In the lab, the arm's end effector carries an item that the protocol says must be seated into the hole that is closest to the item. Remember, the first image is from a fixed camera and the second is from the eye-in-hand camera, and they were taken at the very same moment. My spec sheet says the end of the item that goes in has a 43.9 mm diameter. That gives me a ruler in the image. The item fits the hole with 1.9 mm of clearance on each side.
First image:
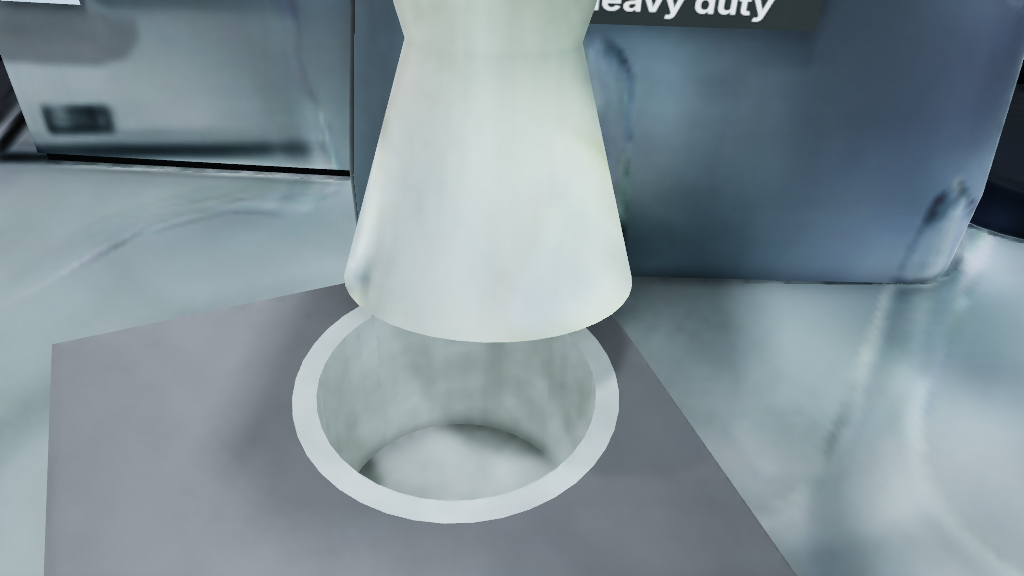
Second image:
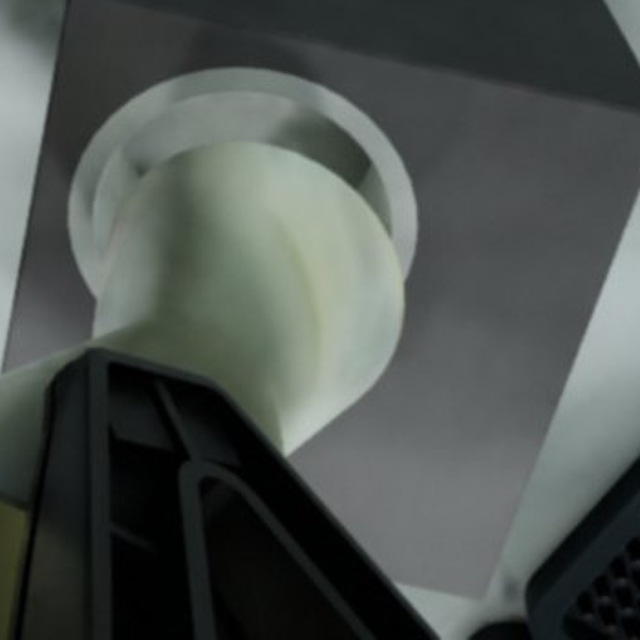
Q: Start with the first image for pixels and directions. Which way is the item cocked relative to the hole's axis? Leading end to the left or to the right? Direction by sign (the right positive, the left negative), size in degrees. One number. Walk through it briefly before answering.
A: Leading end at [489, 270]
30 mm back along its center line: [493, 75]
If it were straight, that would be at [492, 93]
The difference has a component of 1.7 px to the right
At about 7.4 px/mm, that's 1.7 / 7.4 = 0.2 mm
Its tail end leans asin(0.2 / 30) = 0° that way
Answer: 0

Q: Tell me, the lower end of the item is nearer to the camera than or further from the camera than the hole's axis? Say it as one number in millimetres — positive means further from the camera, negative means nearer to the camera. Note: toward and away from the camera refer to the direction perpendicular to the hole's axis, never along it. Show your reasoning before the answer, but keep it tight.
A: The first image: leading end at [489, 270], hole at [457, 384]
The second image: leading end at [249, 288], hole at [241, 227]
Let g be the gap along the axis, d the offset away from the first image's camera, and s the offset to the right in the first image
s ≈ 5.1 mm
In the first image it looks 17.4 mm out along the axis: 0.69 g + 0.73 d - 0.02 s = 17.4
In the second image it looks 8.5 mm out along the axis: 0.5 g - 0.39 d - 0.77 s = 8.5
Solving: g = 25.1 mm, d = 0.3 mm
Answer: +0.3

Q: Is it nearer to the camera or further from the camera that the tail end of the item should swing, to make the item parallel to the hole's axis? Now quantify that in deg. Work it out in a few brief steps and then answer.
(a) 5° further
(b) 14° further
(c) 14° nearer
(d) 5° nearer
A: If it were straight, the item would be seen about 51° from end-on
It's seen about 65° from end-on
Its tail end leans 65 - 51 = 14° further from the camera, so its leading end points nearer to the camera
Answer: c

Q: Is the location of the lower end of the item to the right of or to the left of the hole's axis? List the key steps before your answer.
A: Leading end at [489, 270], hole at [457, 384]
Gap along the axis ≈ 25.0 mm
Pushed straight in, it lands at [486, 382]
Its miss has a component of 29.3 px to the right
Scale that way ≈ 5.78 px/mm
Offset = 29.3 / 5.78 = 5.1 mm
Answer: Right

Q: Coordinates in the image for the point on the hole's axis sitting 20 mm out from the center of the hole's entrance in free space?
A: [456, 297]

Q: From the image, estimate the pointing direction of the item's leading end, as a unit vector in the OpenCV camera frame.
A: [-0.03, 0.89, 0.45]

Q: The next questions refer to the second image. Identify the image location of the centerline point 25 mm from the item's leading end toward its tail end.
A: [202, 370]

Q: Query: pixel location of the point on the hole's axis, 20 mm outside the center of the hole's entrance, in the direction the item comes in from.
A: [235, 296]

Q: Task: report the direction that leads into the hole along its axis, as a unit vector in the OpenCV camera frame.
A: [0.08, -0.39, 0.92]

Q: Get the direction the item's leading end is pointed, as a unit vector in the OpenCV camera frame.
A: [0.28, -0.26, 0.93]

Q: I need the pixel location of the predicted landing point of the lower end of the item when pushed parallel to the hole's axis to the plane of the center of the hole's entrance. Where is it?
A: [255, 202]

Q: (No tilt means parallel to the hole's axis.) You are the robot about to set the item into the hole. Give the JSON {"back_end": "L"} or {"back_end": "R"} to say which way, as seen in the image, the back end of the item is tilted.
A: {"back_end": "L"}

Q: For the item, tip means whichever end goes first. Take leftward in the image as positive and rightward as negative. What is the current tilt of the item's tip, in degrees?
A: -12°

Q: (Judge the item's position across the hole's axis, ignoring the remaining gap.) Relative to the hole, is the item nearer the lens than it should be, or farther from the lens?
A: Nearer

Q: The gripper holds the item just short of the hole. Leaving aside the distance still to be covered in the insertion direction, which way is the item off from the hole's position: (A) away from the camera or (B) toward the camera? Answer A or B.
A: B
